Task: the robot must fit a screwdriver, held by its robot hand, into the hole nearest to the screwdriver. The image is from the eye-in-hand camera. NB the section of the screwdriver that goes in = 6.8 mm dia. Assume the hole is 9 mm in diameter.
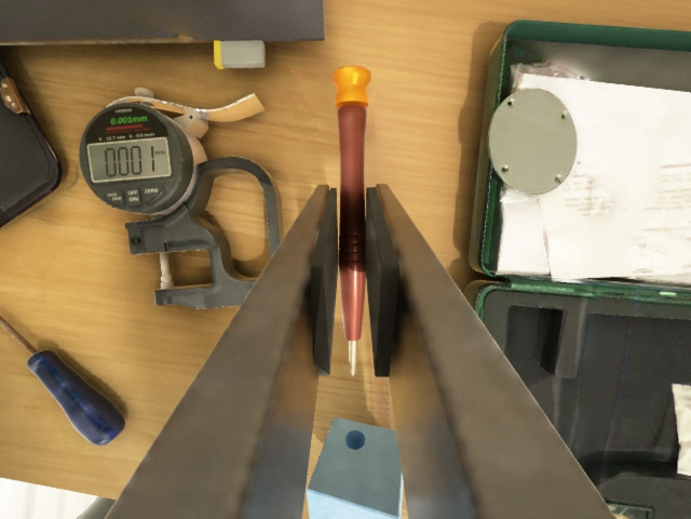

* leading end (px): [353, 376]
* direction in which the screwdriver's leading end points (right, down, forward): [0.01, 0.96, 0.29]
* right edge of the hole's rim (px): [365, 439]
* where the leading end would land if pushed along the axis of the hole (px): [354, 433]
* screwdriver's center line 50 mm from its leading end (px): [352, 263]
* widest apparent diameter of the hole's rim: 20 px
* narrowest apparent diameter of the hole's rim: 19 px
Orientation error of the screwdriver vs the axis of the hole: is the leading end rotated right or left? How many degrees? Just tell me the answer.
left, 1 deg
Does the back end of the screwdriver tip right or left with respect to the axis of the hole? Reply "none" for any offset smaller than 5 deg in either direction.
none
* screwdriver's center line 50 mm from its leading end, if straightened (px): [349, 263]
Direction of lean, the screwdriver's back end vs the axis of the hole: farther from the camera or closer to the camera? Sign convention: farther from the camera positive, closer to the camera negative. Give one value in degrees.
1
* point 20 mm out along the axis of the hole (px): [354, 404]
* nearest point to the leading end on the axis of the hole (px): [353, 382]
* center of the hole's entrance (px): [355, 439]
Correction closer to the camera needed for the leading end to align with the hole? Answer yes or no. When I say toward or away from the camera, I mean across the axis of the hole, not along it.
yes
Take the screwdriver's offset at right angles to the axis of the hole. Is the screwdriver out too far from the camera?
Yes
